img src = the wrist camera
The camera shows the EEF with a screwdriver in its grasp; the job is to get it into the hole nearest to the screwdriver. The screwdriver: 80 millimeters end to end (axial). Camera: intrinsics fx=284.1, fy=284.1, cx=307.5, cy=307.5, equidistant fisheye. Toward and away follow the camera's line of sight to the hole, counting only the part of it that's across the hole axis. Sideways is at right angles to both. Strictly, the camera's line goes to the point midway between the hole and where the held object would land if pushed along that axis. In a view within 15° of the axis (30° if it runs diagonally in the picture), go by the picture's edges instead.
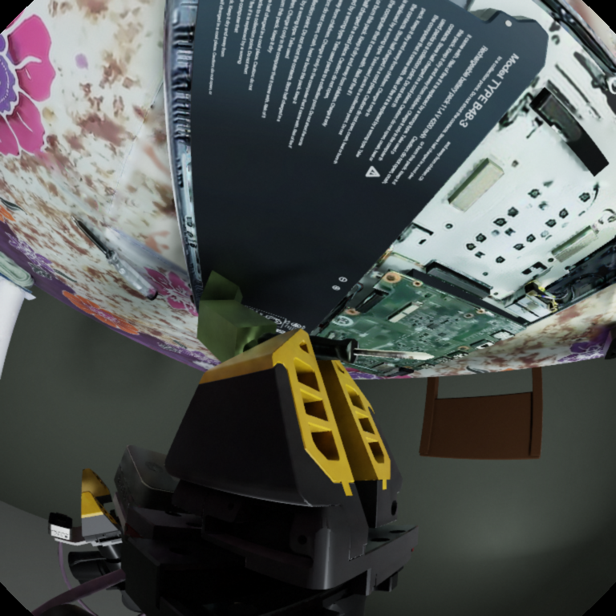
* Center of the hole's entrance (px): [252, 350]
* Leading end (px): [262, 342]
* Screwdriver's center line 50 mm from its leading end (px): [352, 351]
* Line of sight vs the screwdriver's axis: 39 degrees
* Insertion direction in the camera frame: [-0.68, -0.29, 0.67]
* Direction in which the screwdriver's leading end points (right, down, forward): [-0.75, 0.02, 0.67]
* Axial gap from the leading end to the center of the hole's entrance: 3.8 mm
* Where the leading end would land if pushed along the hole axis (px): [258, 339]
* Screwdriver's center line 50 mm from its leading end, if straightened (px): [342, 394]
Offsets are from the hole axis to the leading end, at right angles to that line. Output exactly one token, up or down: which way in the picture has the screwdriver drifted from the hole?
up
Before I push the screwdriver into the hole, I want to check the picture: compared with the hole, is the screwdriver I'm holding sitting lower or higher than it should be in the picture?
higher
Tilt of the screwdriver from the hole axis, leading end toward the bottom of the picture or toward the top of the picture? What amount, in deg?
Down, 17 degrees
